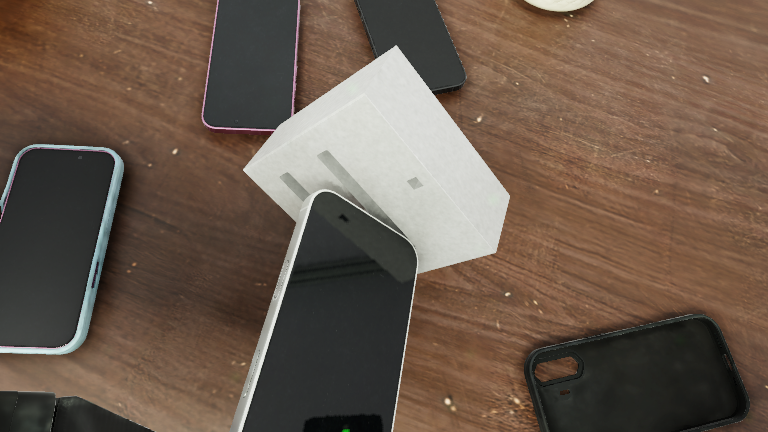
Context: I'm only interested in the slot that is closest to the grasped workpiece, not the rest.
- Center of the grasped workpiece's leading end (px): (368, 217)
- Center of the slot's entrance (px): (368, 203)
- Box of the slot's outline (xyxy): [316, 149, 416, 250]
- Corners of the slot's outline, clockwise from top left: (316, 155), (327, 149), (416, 246), (404, 250)
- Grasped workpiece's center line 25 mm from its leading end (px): (358, 259)
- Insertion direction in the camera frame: [0.33, -0.68, 0.65]
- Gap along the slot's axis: 7.1 mm
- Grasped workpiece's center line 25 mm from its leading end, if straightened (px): (350, 253)
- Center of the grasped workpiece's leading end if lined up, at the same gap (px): (363, 212)
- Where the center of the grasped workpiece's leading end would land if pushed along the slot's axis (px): (373, 208)
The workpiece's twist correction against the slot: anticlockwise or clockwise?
The twist correction is clockwise.
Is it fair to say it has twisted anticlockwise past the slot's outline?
Yes
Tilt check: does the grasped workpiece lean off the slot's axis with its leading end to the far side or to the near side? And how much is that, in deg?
7 deg to the near side
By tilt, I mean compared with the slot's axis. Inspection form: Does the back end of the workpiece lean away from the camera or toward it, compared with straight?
The back end leans 7° away from the camera.
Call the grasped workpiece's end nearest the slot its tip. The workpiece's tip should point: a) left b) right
b
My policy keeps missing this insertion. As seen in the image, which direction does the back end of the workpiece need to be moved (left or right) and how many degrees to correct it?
Left, 12 degrees
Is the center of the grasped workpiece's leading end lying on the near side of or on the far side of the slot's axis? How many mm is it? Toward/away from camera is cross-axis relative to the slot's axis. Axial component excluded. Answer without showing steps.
1.8 mm to the far side
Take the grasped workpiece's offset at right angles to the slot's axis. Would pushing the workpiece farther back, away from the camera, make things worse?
Yes
